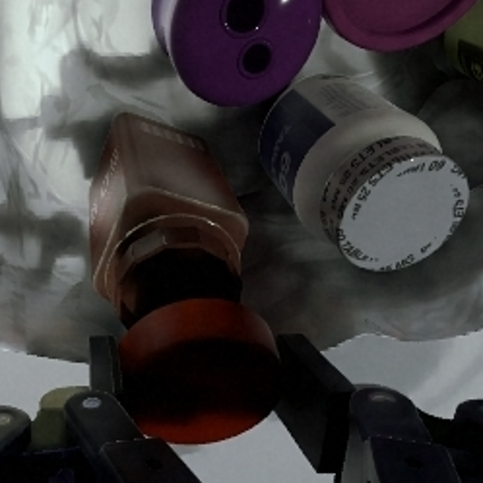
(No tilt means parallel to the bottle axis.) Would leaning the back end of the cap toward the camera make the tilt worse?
No

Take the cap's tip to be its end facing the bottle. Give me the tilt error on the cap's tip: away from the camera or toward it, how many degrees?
Toward the camera, 5°

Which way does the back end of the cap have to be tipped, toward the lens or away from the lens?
Toward the lens

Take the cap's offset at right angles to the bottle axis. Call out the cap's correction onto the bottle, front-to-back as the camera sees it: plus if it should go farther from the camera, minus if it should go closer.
-8 mm
